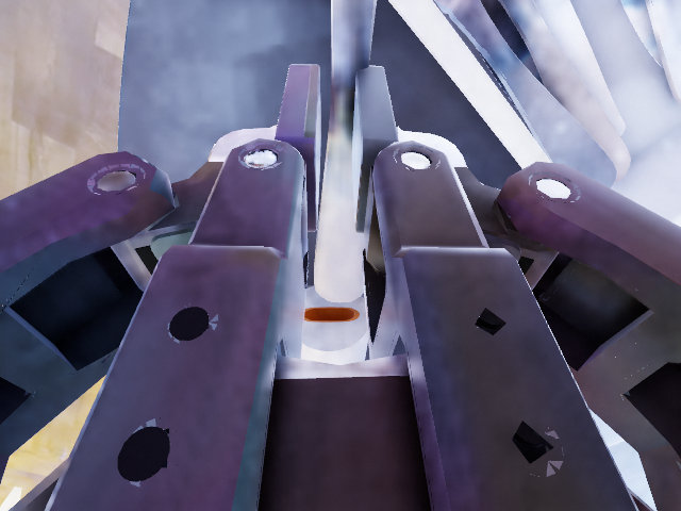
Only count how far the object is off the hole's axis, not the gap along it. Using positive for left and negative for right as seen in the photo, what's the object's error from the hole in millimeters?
-4 mm

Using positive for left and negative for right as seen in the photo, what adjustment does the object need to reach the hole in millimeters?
+4 mm

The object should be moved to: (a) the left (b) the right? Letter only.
a

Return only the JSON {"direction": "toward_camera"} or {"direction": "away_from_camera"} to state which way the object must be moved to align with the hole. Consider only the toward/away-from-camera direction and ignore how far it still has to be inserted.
{"direction": "away_from_camera"}

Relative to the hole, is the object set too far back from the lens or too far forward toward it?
Too far forward toward the lens, 1 mm.
